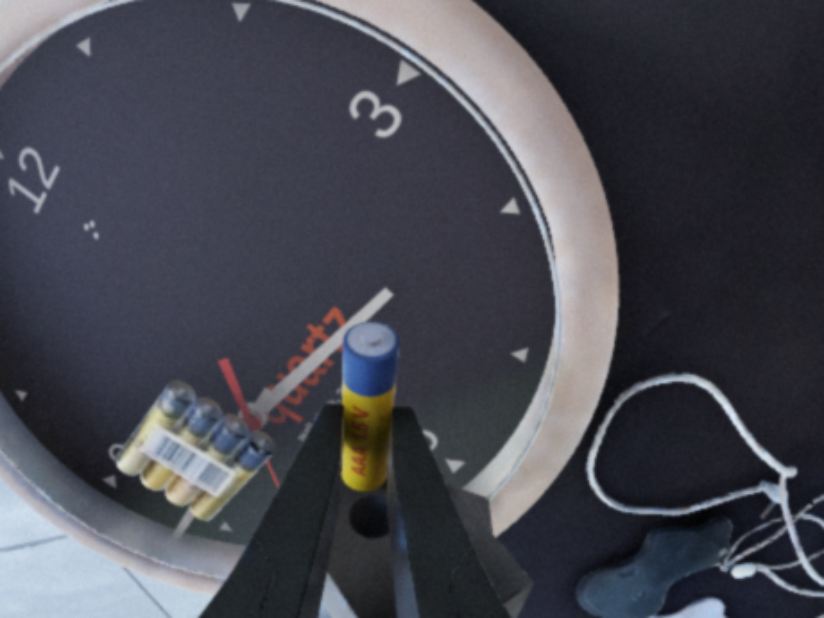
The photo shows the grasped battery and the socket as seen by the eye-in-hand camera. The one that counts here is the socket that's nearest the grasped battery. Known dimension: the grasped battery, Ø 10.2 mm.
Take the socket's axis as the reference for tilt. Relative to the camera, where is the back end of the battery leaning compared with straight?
Away from the camera

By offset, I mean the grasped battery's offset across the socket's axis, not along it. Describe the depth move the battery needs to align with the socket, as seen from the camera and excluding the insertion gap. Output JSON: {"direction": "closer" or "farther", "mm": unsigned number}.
{"direction": "closer", "mm": 10}

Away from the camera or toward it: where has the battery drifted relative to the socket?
Away from it

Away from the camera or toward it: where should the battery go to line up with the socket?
Toward it

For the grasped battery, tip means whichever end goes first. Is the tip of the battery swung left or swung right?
It's swung left.

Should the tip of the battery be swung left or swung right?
It should be swung right.

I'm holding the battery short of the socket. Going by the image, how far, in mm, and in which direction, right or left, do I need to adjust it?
1 mm, right

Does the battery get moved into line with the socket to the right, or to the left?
right
